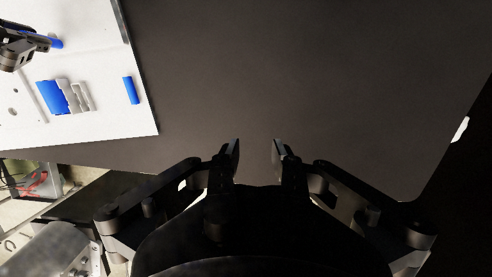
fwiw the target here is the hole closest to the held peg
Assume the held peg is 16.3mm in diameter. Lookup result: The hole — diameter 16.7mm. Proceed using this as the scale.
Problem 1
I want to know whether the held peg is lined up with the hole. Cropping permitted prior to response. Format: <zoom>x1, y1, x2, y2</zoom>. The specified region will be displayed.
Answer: <zoom>10, 0, 110, 100</zoom>
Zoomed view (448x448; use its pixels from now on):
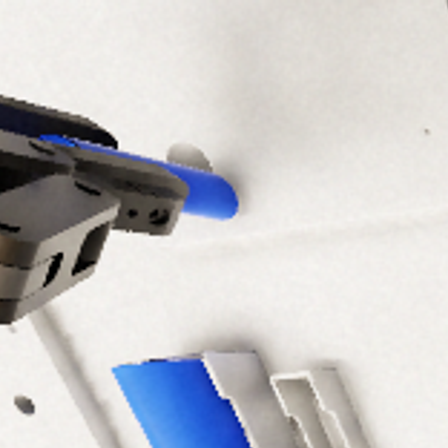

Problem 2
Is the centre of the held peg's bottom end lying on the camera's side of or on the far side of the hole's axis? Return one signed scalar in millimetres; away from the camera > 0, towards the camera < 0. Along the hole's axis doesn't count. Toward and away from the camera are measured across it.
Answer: -10.5

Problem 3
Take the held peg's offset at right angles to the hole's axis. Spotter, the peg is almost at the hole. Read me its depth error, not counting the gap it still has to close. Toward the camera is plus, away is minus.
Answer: +10.5 mm

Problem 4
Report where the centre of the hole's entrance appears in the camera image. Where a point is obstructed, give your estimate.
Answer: [189, 167]

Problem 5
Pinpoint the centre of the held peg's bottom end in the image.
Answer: [215, 197]

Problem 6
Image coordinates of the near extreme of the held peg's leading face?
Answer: [239, 201]

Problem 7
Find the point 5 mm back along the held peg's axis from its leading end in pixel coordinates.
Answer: [201, 194]

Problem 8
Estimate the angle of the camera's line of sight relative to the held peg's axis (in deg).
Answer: 41

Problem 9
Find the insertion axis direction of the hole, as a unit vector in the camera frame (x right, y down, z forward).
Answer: [0.04, -0.35, 0.94]

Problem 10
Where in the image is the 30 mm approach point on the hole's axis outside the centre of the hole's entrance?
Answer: [89, 148]

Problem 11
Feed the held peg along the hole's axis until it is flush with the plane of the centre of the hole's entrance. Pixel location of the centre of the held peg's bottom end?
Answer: [223, 198]
